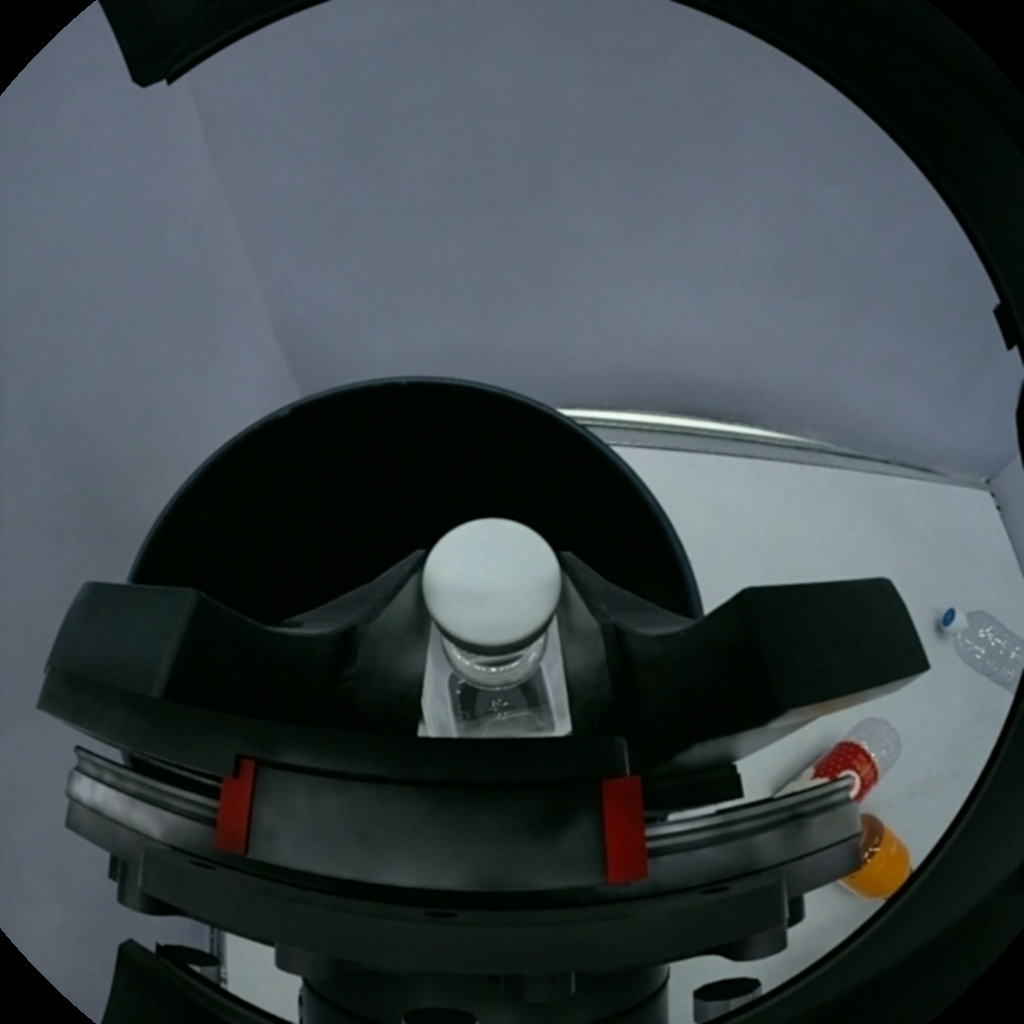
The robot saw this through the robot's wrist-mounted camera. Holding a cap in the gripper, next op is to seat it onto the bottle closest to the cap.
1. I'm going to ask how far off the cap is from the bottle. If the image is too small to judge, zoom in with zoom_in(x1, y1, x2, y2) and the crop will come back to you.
zoom_in(360, 520, 580, 740)
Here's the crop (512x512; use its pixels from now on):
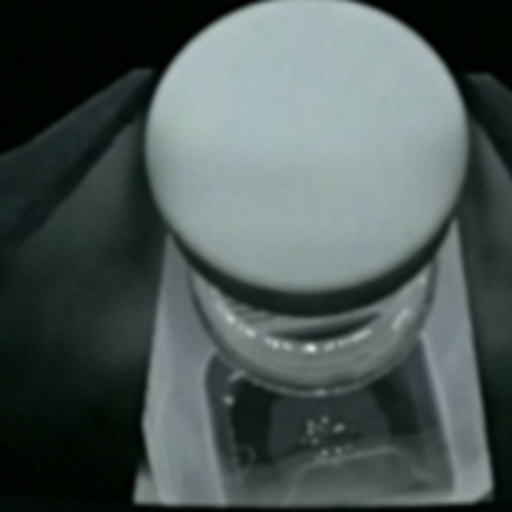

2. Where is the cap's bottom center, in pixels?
(308, 171)

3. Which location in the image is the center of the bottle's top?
(308, 239)

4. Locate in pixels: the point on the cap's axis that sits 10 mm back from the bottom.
(306, 141)

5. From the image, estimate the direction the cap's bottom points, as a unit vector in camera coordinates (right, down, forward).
[-0.01, 0.53, 0.85]

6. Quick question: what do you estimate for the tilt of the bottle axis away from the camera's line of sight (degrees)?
18

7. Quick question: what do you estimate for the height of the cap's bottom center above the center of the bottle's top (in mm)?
23.6

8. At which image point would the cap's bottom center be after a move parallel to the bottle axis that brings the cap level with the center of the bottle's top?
(313, 229)

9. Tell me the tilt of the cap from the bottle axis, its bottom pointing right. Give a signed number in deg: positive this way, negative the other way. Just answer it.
0

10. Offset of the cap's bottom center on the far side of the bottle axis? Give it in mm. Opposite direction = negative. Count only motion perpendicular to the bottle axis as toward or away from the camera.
1.5

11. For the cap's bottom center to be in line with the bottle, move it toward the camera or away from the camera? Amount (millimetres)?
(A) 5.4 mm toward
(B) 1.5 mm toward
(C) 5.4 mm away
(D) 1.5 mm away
B
